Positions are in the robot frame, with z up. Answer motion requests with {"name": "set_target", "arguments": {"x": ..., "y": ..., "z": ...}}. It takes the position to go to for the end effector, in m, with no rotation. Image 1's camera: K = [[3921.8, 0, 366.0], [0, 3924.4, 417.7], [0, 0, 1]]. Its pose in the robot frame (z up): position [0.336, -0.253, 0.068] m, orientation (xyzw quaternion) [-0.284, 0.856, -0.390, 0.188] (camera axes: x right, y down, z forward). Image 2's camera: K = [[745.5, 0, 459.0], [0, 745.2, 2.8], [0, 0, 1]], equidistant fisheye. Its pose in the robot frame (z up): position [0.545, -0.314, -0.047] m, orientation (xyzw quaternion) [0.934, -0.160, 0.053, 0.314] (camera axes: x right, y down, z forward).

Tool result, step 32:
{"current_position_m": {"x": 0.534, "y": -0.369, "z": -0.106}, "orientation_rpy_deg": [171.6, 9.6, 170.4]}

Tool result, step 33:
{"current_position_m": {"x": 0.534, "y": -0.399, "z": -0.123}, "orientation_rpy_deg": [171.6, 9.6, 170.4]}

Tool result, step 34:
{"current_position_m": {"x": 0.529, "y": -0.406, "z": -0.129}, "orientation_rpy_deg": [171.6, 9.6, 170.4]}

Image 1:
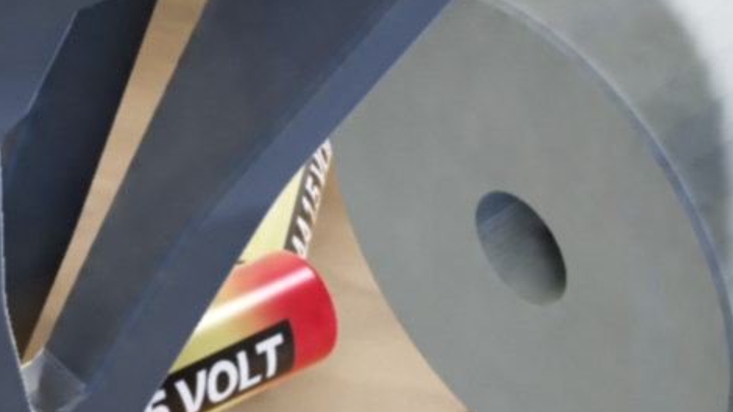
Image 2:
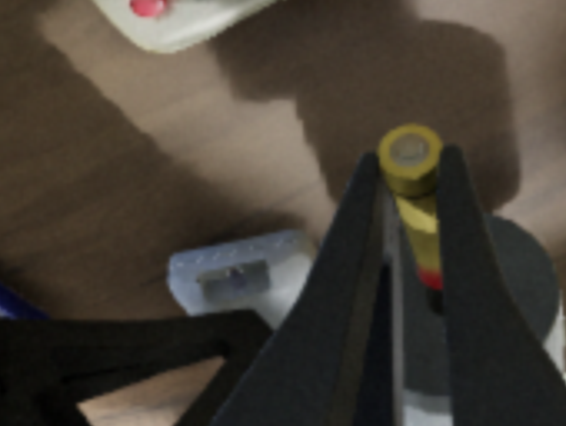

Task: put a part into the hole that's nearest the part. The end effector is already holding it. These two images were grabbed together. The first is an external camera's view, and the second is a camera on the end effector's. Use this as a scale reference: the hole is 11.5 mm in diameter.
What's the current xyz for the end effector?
{"x": 0.529, "y": -0.406, "z": -0.129}
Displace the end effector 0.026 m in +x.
{"name": "set_target", "arguments": {"x": 0.555, "y": -0.406, "z": -0.129}}
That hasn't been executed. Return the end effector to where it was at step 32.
{"name": "set_target", "arguments": {"x": 0.534, "y": -0.369, "z": -0.106}}
